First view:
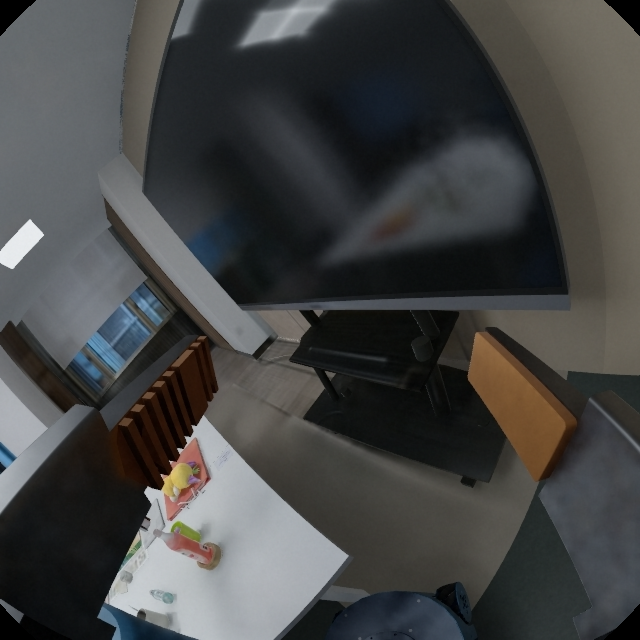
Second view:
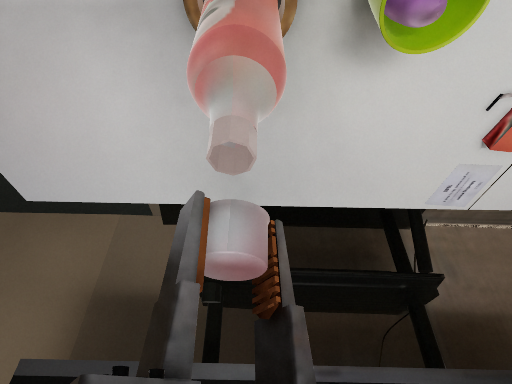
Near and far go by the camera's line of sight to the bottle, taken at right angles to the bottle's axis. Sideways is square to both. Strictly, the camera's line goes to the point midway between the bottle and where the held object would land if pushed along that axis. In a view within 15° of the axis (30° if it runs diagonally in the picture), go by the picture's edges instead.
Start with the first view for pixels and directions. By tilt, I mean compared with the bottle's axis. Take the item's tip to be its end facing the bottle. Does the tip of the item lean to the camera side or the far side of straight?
It leans to the far side, by 2.3°.
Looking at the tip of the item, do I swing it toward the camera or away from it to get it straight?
Toward
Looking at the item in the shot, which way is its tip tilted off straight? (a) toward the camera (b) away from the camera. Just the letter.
b
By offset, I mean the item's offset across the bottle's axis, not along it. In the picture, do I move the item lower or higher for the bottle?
Move it lower in the picture.
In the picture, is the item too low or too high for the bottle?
It's too high in the picture.
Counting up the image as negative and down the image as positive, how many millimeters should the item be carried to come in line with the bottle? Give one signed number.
+7 mm
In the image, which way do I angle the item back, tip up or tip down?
Tip up
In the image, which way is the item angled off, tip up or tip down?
Tip down
